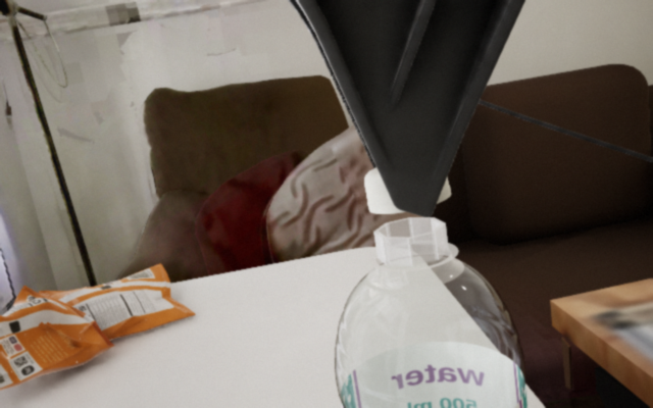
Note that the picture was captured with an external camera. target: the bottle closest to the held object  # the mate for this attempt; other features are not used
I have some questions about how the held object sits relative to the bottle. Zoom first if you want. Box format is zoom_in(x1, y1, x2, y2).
zoom_in(340, 130, 480, 270)
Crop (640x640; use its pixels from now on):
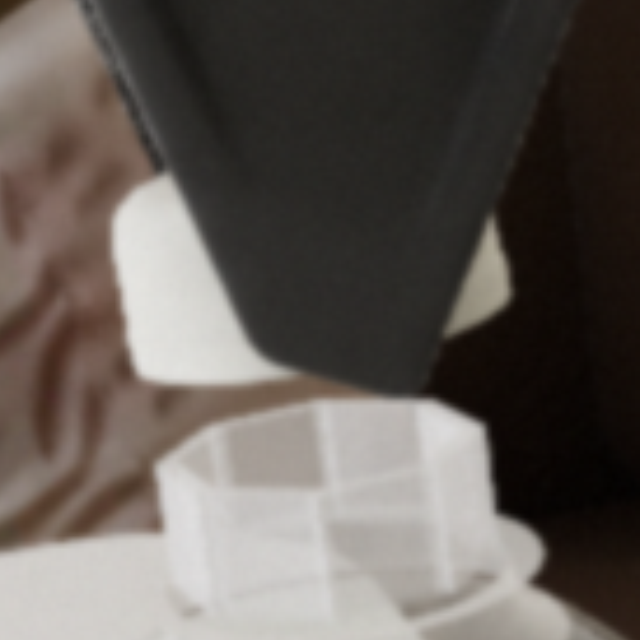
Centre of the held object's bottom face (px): [321, 327]
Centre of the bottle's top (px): [317, 445]
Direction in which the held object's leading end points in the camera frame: [0.22, 0.96, 0.19]
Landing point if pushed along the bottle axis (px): [329, 392]
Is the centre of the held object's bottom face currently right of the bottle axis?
Yes
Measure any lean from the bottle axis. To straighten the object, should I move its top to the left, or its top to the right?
Top to the right
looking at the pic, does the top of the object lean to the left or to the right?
left
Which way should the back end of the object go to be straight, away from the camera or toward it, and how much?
Toward the camera, 2 degrees.
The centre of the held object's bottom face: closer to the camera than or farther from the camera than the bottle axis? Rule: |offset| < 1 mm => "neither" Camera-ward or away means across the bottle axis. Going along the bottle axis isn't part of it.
Farther
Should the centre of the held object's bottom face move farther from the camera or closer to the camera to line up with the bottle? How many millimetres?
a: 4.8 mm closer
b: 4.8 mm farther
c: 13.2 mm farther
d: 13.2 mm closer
d
